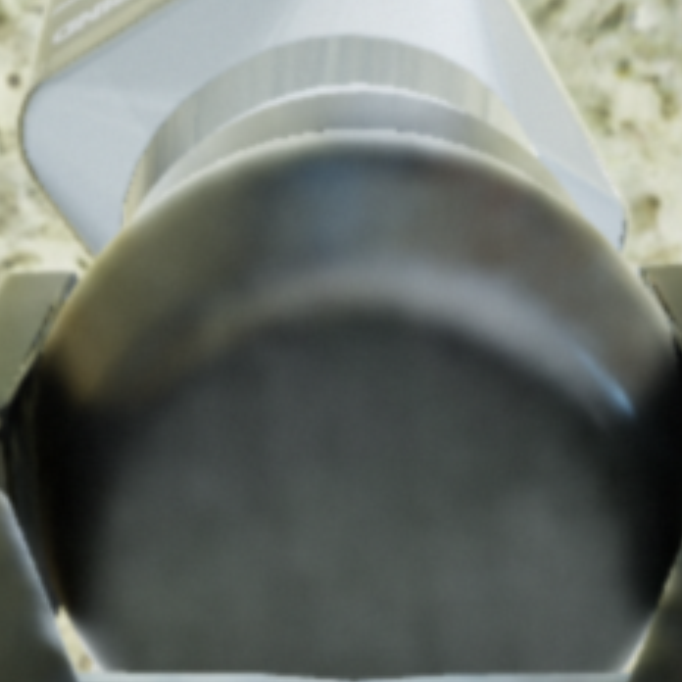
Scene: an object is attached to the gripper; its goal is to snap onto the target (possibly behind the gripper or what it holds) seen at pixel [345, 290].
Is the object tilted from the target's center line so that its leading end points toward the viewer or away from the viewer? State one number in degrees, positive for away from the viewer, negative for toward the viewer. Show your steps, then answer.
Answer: If it were straight, the object would be seen about 28° from end-on
It's seen about 23° from end-on
Its rear end leans 28 - 23 = 5° toward the viewer, so its leading end points away from the viewer
Final answer: 5
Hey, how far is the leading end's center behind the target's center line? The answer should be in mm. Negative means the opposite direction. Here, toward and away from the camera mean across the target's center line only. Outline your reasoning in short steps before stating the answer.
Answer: Leading end at x=355, y=334, target at x=345, y=290
Gap along the axis ≈ 5.7 mm
Pushed straight on, it lands at x=350, y=306
Its miss has a component of 16.9 px away from the viewer
Scale that way ≈ 9.23 px/mm
Offset = 16.9 / 9.23 = 1.8 mm
Final answer: 1.8
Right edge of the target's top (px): x=565, y=251
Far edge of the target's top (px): x=378, y=473
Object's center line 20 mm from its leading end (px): x=357, y=427
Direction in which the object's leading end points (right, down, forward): [0.06, -0.38, 0.92]
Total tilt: 7°
